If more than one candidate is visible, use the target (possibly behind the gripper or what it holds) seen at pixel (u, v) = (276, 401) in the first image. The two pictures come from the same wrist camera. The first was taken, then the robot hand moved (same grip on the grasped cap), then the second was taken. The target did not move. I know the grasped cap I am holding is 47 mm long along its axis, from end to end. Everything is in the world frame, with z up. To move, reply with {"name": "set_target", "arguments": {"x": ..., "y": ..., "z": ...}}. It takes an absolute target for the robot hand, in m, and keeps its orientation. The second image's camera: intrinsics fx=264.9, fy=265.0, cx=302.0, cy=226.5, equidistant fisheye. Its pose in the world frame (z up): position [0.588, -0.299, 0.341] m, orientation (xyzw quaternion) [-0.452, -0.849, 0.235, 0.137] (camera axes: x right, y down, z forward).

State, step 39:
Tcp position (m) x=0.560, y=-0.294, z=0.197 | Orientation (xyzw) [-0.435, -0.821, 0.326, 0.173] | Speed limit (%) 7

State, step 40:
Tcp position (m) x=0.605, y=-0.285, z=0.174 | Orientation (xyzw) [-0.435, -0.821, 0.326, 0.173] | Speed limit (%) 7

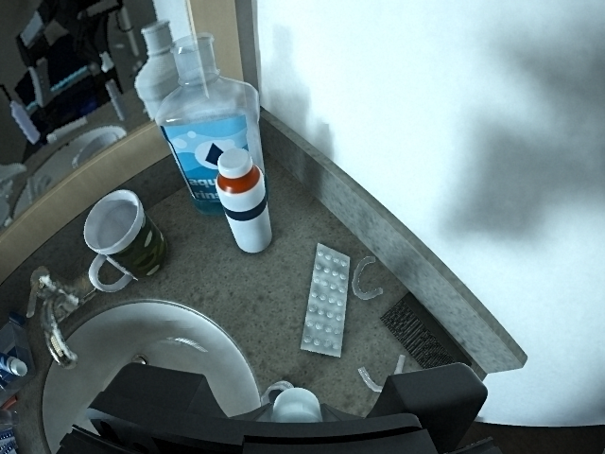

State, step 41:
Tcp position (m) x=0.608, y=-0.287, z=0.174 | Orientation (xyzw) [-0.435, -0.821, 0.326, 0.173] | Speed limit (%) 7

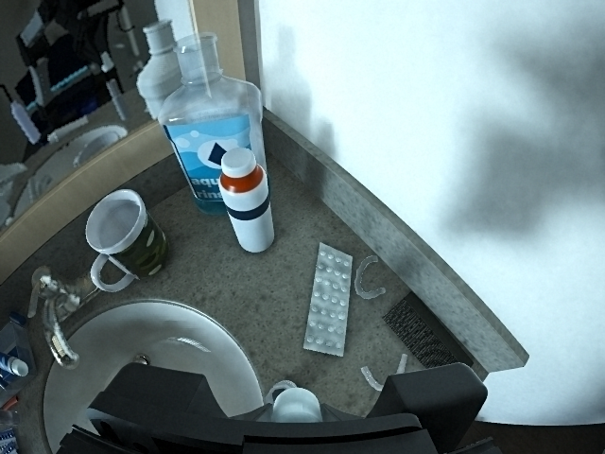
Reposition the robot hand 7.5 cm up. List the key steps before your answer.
Now at x=0.608, y=-0.287, z=0.174
Move by x=0.000, y=0.000, z=0.075
x: 0.608 + 0.000 = 0.608
y: -0.287 + 0.000 = -0.287
z: 0.174 + 0.075 = 0.249
Answer: {"name": "set_target", "arguments": {"x": 0.608, "y": -0.287, "z": 0.249}}
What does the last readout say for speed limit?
7%
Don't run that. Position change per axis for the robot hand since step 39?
x=0.048, y=0.007, z=-0.023
